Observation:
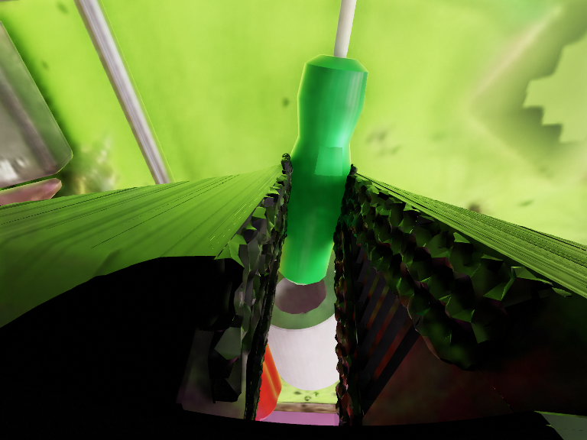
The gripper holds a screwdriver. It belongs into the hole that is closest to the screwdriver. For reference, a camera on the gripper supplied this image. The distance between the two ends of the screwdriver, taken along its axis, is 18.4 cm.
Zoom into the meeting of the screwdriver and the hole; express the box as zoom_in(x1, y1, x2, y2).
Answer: zoom_in(150, 40, 460, 350)
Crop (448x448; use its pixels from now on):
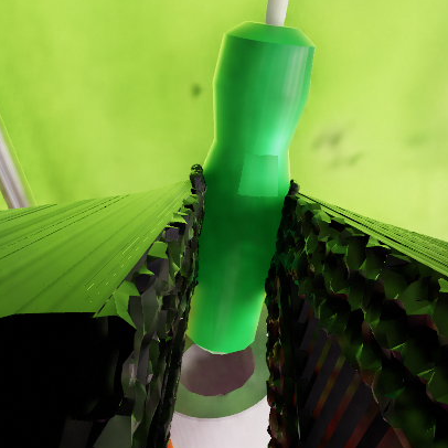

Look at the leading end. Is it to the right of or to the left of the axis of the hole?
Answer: Right

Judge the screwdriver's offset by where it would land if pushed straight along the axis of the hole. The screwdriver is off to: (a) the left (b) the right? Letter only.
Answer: b

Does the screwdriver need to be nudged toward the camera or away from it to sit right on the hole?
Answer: Toward it

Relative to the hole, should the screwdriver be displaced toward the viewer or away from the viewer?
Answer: Toward the viewer

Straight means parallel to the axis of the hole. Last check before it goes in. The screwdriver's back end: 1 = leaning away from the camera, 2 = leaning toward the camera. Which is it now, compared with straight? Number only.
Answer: 2

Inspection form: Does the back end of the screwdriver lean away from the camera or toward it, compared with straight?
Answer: The back end leans 4° toward the camera.

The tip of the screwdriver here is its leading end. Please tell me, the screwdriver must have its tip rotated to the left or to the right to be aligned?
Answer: To the right.

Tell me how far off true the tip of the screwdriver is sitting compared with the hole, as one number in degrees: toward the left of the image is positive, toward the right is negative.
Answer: 15°
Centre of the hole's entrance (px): (216, 363)
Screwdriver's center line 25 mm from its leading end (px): (231, 257)
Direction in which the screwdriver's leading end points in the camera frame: [-0.11, 0.83, 0.54]
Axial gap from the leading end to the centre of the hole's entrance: 2.5 mm
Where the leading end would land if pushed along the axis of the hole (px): (219, 345)
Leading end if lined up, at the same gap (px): (214, 356)
